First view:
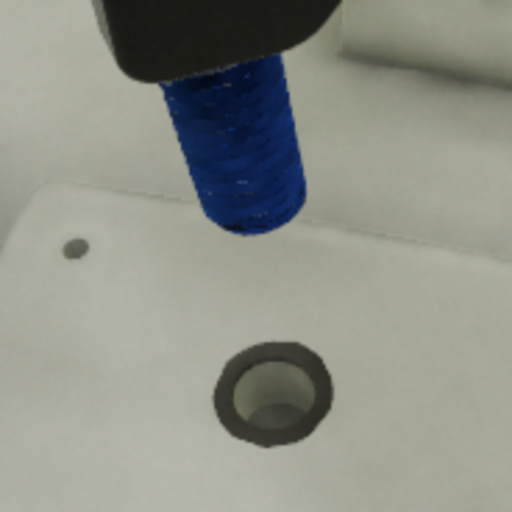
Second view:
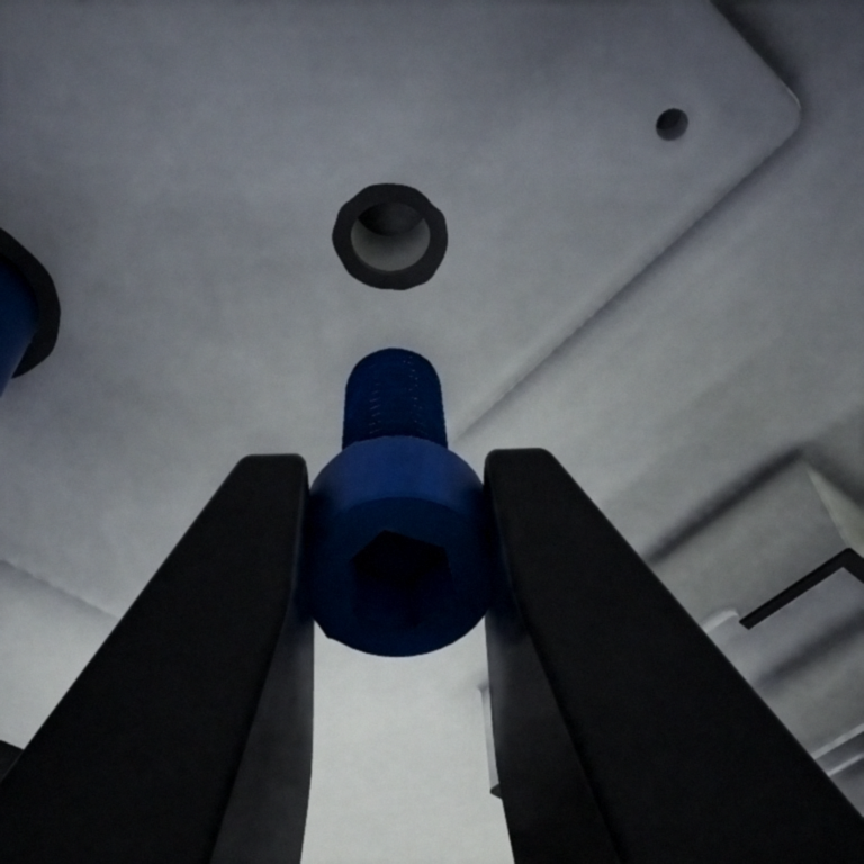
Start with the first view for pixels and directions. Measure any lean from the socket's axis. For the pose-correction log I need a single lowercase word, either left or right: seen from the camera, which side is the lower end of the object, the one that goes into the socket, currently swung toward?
right
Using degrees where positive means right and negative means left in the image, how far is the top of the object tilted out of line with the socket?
-8°
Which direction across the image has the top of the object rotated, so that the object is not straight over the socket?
Left
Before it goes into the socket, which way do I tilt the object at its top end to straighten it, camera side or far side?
Far side
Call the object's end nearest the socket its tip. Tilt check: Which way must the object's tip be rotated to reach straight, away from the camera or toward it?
The tip must be rotated 3° toward the camera.
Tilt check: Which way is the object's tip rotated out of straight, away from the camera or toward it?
The tip is rotated 3° away from the camera.
